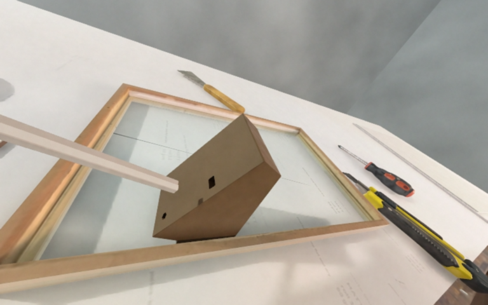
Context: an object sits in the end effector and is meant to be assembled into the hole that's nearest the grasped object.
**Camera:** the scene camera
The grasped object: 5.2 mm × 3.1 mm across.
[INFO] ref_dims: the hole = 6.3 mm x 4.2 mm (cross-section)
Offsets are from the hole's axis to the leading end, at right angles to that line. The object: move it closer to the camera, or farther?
Closer

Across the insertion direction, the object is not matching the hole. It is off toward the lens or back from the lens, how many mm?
Back from the lens, 2 mm.

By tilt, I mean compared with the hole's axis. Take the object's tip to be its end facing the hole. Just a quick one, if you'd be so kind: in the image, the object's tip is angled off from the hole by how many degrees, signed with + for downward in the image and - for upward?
-3°

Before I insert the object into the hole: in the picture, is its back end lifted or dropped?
Dropped

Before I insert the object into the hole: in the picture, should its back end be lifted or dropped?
Lifted

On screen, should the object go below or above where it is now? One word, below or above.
above
